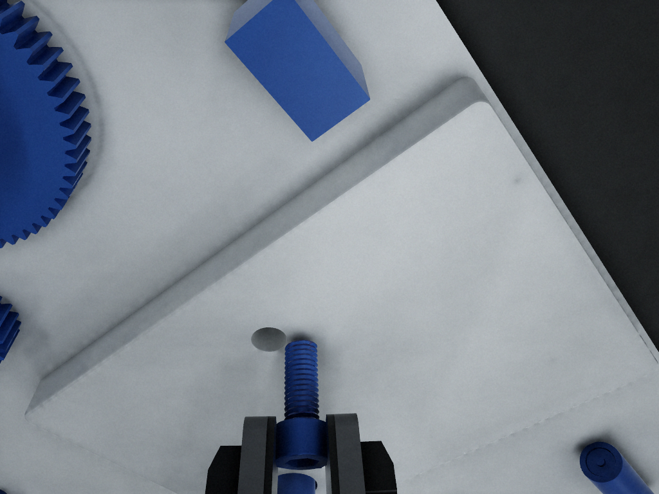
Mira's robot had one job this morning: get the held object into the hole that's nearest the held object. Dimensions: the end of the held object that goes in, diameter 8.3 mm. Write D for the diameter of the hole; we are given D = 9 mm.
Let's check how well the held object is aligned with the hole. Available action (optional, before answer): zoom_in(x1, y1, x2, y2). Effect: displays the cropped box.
zoom_in(220, 314, 400, 494)
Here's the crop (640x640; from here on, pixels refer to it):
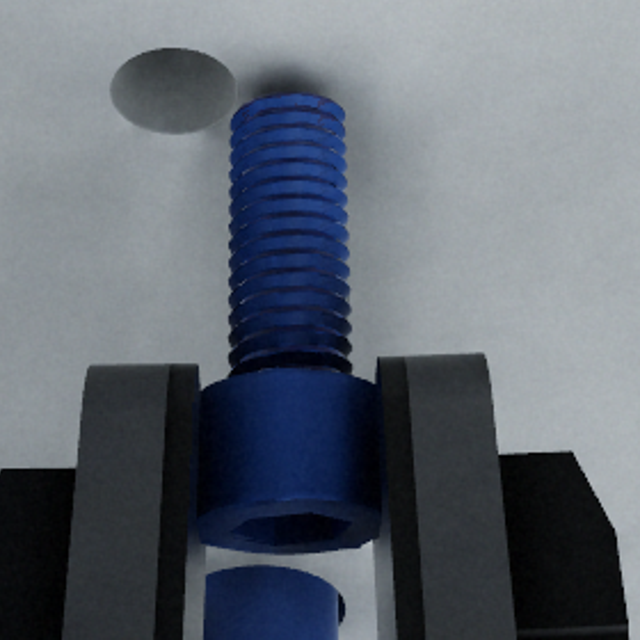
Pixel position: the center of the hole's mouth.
(173, 93)
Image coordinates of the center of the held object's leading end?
(287, 114)
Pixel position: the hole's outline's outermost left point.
(110, 92)
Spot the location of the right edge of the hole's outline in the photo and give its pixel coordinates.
(236, 94)
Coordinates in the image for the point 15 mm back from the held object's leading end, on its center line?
(286, 318)
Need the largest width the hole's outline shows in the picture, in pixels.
125
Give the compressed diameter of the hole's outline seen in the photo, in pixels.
85
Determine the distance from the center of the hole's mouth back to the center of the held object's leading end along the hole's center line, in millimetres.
2.3
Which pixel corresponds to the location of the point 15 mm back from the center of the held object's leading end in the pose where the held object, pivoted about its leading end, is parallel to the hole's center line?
(288, 287)
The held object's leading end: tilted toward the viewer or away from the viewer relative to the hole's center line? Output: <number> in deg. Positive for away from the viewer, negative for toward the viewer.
-16
